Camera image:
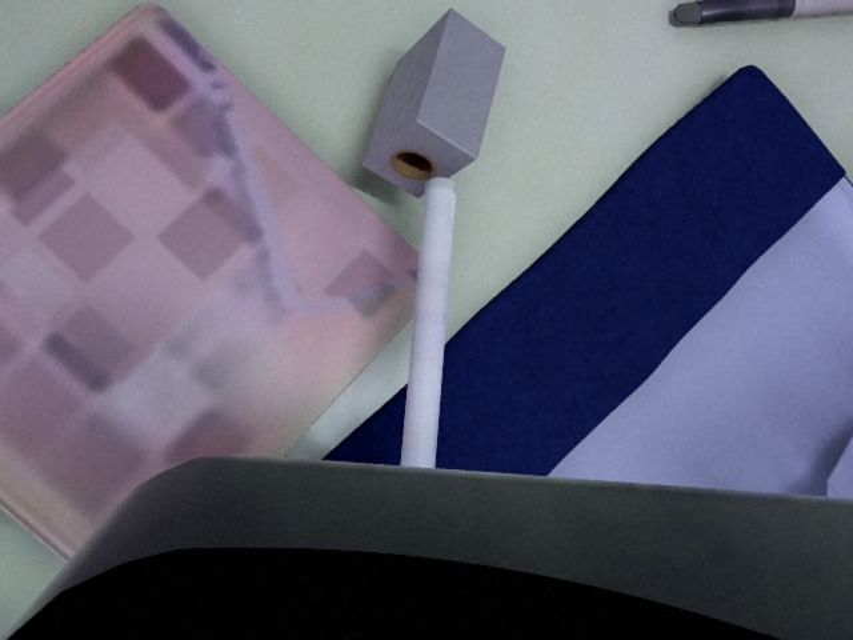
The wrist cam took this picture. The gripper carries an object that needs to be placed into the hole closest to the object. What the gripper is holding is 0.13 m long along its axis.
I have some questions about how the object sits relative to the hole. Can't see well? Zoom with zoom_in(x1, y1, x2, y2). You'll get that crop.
zoom_in(340, 110, 520, 290)
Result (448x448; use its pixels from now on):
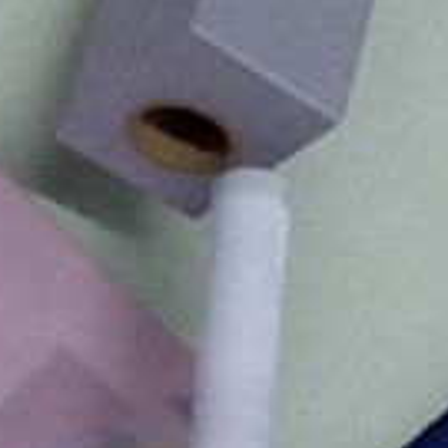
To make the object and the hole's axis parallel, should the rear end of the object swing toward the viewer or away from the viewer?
Toward
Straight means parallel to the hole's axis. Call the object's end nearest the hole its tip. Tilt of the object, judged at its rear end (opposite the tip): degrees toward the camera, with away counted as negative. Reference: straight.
-9°
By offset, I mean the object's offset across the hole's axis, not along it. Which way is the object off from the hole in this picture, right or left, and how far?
Right, 7.5 mm
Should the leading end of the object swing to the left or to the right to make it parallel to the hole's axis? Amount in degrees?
Right, 10 degrees
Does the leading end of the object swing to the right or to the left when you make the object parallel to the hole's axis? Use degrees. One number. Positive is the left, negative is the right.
-10
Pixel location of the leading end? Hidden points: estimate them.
(252, 178)
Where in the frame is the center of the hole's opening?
(181, 138)
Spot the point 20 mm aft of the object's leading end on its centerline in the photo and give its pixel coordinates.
(235, 377)
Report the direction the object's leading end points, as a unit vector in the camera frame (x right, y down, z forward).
[0.08, -0.96, 0.25]
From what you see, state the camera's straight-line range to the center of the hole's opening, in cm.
18.0 cm
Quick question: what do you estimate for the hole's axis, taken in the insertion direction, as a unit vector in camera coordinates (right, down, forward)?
[0.23, -0.88, 0.40]
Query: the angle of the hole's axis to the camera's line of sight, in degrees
55 degrees
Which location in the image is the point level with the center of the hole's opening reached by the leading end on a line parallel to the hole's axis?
(259, 154)
